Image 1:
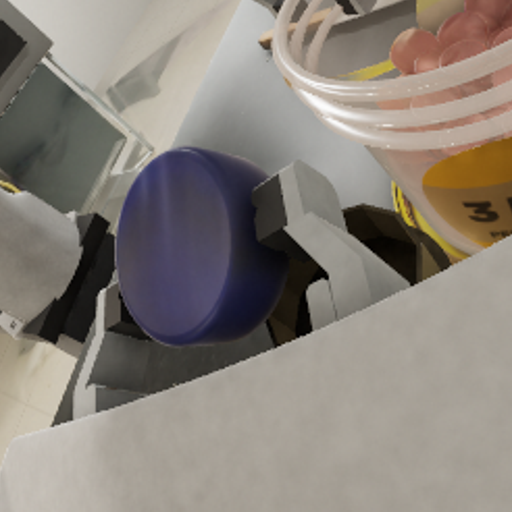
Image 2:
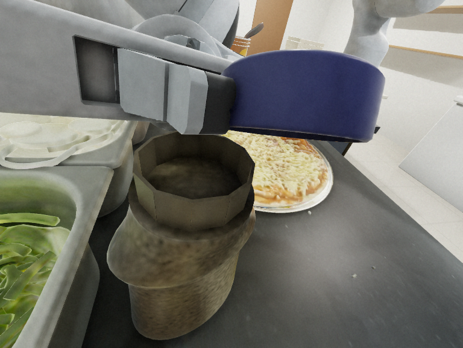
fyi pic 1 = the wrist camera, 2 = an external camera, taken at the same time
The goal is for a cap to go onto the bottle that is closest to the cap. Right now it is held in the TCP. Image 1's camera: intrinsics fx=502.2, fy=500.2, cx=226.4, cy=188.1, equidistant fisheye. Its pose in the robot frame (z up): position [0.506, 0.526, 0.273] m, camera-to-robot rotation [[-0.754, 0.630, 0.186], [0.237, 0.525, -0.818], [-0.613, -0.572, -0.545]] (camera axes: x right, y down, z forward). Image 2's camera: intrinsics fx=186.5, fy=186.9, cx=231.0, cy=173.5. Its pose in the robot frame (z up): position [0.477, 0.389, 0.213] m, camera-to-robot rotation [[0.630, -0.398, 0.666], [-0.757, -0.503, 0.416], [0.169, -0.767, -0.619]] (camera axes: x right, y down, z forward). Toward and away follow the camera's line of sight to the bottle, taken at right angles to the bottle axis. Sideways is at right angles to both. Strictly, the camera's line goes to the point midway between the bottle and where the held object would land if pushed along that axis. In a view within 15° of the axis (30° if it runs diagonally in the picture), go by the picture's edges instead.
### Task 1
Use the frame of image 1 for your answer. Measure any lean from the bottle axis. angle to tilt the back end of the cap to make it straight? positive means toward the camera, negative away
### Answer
-14°

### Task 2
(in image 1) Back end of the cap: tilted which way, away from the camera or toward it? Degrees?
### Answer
Toward the camera, 14°

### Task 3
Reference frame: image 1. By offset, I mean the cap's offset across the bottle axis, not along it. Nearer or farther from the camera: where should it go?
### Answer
nearer
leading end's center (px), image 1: (218, 248)
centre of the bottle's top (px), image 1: (337, 280)
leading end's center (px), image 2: (285, 135)
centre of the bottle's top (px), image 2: (198, 157)
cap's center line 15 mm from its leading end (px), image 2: (291, 95)
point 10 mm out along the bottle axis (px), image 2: (199, 137)
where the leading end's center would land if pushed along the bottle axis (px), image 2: (273, 165)
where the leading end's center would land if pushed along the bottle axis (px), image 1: (248, 273)
